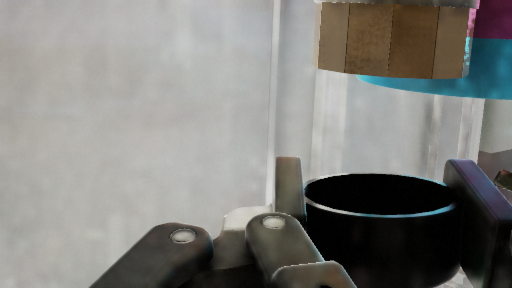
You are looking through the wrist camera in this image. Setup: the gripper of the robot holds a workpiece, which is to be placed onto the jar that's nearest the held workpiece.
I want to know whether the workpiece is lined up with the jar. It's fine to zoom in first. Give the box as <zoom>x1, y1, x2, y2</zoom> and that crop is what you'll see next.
<zoom>232, 8, 512, 288</zoom>
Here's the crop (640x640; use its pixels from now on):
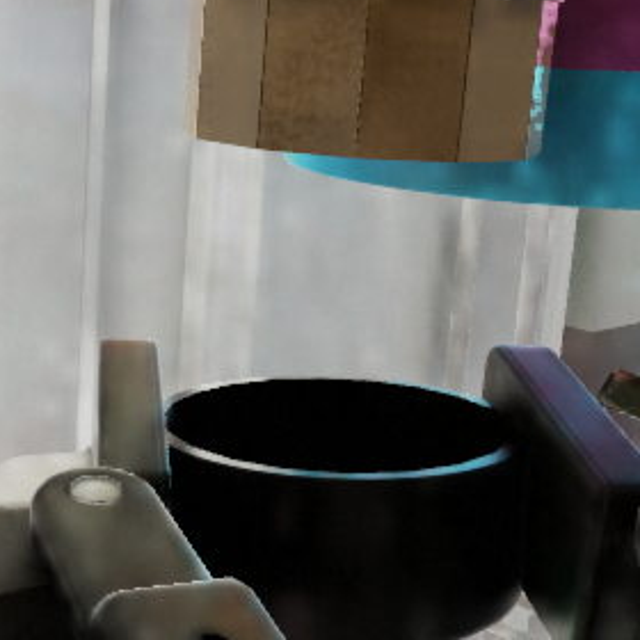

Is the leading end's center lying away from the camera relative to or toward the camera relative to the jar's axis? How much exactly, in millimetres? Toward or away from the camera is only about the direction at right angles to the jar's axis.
Can't tell exactly from this view: somewhere between 1.0 mm toward and 10.0 mm away. A closer look or another angle would help.

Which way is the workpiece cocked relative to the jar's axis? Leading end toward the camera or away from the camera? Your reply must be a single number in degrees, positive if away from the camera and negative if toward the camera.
1

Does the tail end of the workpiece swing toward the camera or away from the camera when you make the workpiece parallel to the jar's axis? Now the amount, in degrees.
away, 1 deg

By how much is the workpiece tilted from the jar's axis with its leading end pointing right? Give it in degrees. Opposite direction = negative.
-4
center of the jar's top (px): (358, 142)
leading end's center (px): (333, 420)
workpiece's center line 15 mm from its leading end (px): (330, 542)
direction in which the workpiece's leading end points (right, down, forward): [-0.02, -0.98, -0.20]
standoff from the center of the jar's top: 32.3 mm
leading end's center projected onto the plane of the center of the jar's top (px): (360, 141)
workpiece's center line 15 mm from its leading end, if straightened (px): (321, 540)
